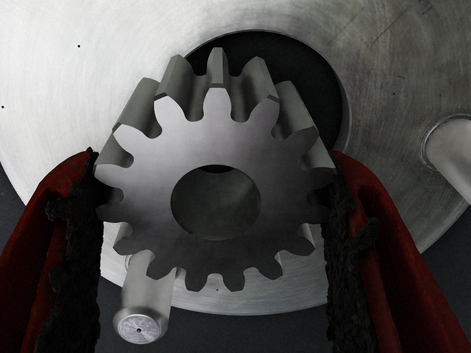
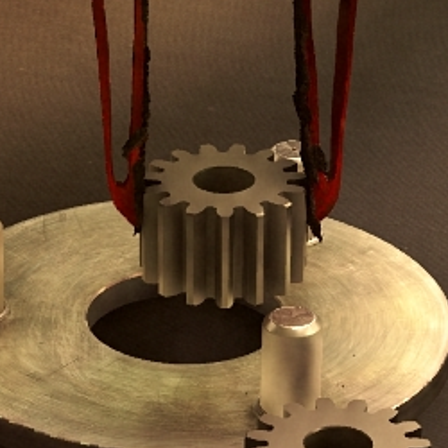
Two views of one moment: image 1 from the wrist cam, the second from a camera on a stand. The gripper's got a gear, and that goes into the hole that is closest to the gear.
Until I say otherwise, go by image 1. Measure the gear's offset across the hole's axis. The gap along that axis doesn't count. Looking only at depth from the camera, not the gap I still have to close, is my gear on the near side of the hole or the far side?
It's on the near side.
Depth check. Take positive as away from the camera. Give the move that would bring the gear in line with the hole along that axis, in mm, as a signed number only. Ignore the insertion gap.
+4.4
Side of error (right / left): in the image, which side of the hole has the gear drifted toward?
Left
